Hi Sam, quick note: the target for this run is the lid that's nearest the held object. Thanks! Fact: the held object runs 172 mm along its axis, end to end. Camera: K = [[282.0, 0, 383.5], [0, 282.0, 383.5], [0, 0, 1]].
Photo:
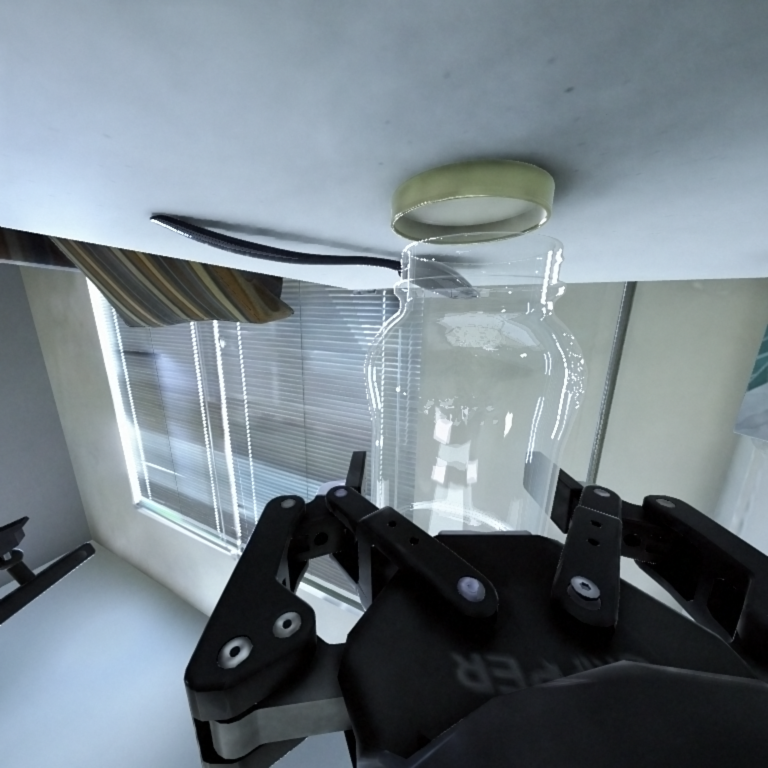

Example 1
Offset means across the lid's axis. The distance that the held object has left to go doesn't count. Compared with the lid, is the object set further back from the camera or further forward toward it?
Further forward
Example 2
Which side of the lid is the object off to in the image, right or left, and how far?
Right, 5.5 mm
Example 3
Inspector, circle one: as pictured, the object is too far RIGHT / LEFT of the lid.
Right
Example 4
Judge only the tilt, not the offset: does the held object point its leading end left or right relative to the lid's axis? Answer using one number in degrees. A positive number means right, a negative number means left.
0
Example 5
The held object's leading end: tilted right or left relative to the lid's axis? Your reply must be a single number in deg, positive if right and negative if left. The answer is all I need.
0
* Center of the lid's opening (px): [465, 226]
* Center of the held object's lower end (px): [476, 251]
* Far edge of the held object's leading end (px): [474, 263]
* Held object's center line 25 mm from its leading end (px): [470, 316]
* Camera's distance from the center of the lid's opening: 14.7 cm
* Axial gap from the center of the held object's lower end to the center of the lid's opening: 13.6 mm
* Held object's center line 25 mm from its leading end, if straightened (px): [471, 316]
